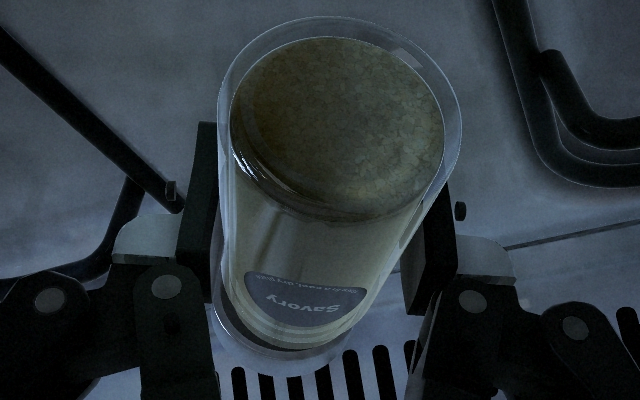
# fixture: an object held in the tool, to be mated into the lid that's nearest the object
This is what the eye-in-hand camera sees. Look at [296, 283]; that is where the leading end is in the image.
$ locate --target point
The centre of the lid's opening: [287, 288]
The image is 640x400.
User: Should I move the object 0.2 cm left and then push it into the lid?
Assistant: No. Tilt the object's back end 8.8 degrees away from the camera, pivoting on its leading end. Then make that move, and push it straight in.
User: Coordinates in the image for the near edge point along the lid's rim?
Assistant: [273, 349]
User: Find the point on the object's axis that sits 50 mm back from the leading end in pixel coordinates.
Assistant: [316, 206]
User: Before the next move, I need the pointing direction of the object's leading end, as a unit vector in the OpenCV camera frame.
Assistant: [-0.12, 0.46, 0.88]
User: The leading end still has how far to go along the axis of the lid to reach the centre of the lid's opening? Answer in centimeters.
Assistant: 0.3 cm
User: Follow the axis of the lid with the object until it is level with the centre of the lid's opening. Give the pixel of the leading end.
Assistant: [295, 289]
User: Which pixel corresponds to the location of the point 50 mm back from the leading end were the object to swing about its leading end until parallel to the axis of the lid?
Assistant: [320, 178]
